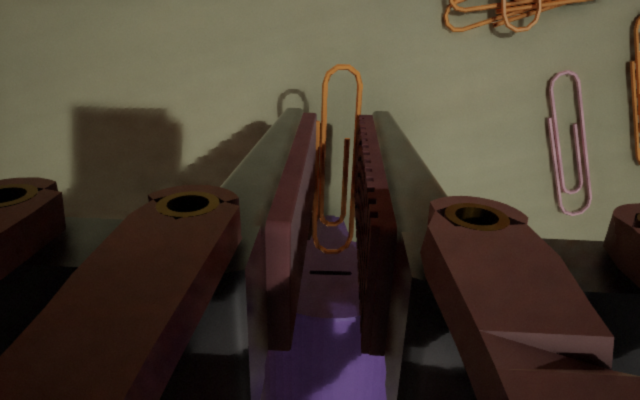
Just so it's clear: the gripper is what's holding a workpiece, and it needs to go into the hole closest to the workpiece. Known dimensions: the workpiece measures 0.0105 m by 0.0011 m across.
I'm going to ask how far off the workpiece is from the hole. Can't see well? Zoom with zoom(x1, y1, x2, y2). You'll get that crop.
zoom(240, 100, 440, 300)
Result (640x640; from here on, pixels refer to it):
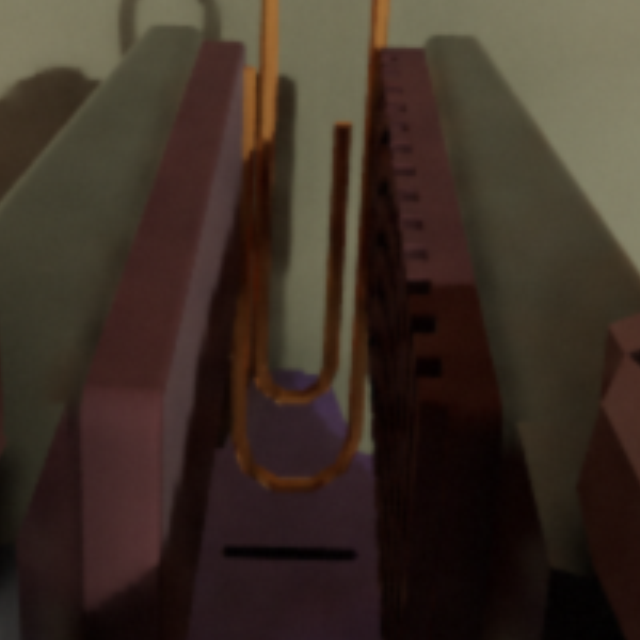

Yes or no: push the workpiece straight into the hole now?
No. Turn the workpiece 4° clockwise, as seen from its tail end. Then guide it straight in.

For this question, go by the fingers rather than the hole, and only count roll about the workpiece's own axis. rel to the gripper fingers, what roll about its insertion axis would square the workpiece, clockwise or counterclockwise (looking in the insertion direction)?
clockwise

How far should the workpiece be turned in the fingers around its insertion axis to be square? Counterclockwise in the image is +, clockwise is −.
-6°

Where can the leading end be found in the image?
(294, 491)

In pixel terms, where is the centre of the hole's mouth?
(289, 553)

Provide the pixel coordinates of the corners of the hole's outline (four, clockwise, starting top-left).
(220, 545), (357, 549), (358, 561), (219, 557)

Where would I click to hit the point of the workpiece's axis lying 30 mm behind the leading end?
(309, 130)

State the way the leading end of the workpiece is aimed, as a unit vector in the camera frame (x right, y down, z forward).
[-0.03, 0.91, 0.41]

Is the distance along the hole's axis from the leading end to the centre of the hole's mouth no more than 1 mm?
no

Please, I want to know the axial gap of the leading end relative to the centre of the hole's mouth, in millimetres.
5.6 mm

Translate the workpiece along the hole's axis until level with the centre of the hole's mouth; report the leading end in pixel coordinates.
(292, 552)

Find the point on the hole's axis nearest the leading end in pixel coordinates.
(291, 492)
